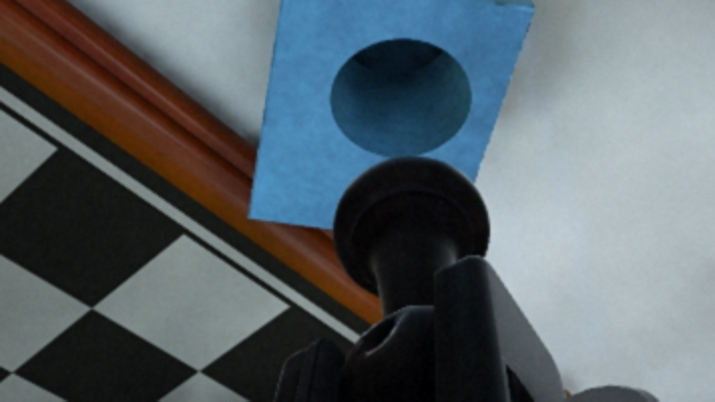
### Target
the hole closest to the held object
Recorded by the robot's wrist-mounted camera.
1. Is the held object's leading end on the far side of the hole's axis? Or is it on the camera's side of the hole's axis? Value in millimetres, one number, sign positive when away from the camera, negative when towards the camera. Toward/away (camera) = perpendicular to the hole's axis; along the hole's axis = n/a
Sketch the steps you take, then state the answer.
Leading end at (410, 222), hole at (401, 101)
Gap along the axis ≈ 31.0 mm
Pushed straight in, it lands at (403, 119)
Its miss has a component of 18.1 px away from the camera
Scale that way ≈ 4.12 px/mm
Offset = 18.1 / 4.12 = 4.4 mm
Answer: 4.4
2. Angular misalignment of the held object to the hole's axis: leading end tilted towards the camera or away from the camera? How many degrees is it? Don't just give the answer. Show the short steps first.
Leading end at (410, 222)
30 mm back along its center line: (419, 335)
If it were straight, that would be at (421, 367)
The difference has a component of 28.3 px towards the camera
At about 4.8 px/mm, that's 28.3 / 4.8 = 5.9 mm
Its rear end leans asin(5.9 / 30) = 11° that way, so its leading end points away from the camera
Answer: 11° away
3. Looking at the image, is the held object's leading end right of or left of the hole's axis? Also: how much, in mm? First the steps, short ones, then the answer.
Leading end at (410, 222), hole at (401, 101)
Gap along the axis ≈ 31.0 mm
Pushed straight in, it lands at (403, 119)
Its miss has a component of 0.9 px right
Scale that way ≈ 4.96 px/mm
Offset = 0.9 / 4.96 = 0.2 mm
Answer: 0.2 mm right
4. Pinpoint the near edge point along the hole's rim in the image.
(396, 38)
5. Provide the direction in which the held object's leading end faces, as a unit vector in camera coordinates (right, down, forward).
[-0.04, -0.38, 0.92]
